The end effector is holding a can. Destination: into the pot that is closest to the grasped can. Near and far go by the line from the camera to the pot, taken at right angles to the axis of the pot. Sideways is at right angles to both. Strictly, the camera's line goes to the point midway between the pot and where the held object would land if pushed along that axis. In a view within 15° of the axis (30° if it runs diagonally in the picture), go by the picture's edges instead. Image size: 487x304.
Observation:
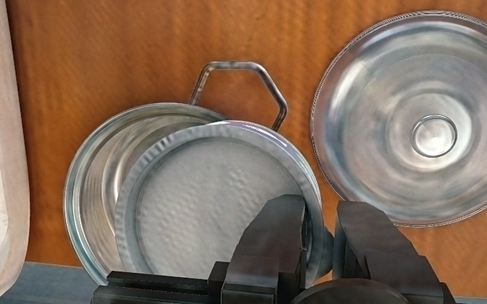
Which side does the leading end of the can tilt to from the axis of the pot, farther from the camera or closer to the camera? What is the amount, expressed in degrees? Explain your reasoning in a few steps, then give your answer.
Leading end at (234, 206)
30 mm back along its center line: (216, 232)
If it were straight, that would be at (218, 243)
The difference has a component of 8.4 px closer to the camera
At about 2.9 px/mm, that's 8.4 / 2.9 = 2.9 mm
Its back end leans asin(2.9 / 30) = 6° that way, so its leading end points farther from the camera
Answer: Farther, 6 deg

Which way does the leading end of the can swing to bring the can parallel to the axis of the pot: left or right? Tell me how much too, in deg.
Left, 5 deg

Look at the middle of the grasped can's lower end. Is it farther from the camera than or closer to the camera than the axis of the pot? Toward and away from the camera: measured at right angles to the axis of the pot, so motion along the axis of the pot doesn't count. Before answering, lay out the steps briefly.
Leading end at (234, 206), pot at (175, 222)
Gap along the axis ≈ 13.1 mm
Pushed straight in, it lands at (240, 194)
Its miss has a component of 57.0 px closer to the camera
Scale that way ≈ 2.21 px/mm
Offset = 57.0 / 2.21 = 25.8 mm
Answer: Closer

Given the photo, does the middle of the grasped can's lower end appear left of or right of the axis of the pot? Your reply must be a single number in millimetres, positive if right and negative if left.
17.2

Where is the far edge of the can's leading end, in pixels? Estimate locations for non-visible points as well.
(192, 274)

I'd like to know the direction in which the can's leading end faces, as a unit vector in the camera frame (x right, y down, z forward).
[0.16, -0.12, 0.98]
